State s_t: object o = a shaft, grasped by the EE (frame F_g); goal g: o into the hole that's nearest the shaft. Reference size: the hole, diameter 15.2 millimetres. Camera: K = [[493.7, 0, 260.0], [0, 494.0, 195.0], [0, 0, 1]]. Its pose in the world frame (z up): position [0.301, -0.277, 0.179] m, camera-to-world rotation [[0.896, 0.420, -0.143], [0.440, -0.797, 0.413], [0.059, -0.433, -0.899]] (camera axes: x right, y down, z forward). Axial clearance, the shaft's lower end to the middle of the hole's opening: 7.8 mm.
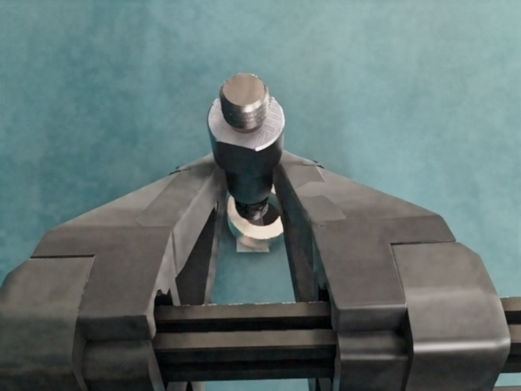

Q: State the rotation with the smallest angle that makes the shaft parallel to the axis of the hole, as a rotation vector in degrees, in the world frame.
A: [-2, 4, 0]
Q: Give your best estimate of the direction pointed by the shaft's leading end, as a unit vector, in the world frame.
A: [0.07, 0.03, -1.00]
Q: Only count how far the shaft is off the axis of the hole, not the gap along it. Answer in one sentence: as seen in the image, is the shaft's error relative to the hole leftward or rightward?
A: Its error is leftward.
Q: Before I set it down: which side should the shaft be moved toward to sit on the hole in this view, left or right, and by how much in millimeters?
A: Right, 3.3 millimeters
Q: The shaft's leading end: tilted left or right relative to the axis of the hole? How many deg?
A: right, 4°
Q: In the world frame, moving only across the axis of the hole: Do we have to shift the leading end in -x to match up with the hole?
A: no
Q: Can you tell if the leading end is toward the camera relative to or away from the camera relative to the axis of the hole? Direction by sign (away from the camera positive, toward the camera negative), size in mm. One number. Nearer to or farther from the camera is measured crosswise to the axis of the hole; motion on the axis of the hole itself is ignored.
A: -4.0
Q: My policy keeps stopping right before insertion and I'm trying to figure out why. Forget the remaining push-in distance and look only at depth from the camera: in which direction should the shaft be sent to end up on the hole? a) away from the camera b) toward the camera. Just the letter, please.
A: a
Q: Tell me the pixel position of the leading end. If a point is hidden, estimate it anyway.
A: (251, 207)
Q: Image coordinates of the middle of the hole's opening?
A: (261, 207)
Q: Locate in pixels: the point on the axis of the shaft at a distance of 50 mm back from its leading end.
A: (246, 129)
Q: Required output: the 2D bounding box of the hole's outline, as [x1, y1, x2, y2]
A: [240, 189, 281, 226]
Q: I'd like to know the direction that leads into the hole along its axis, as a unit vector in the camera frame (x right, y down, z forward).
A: [-0.06, 0.43, 0.90]
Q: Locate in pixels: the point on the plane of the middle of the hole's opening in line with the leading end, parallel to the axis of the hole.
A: (251, 216)
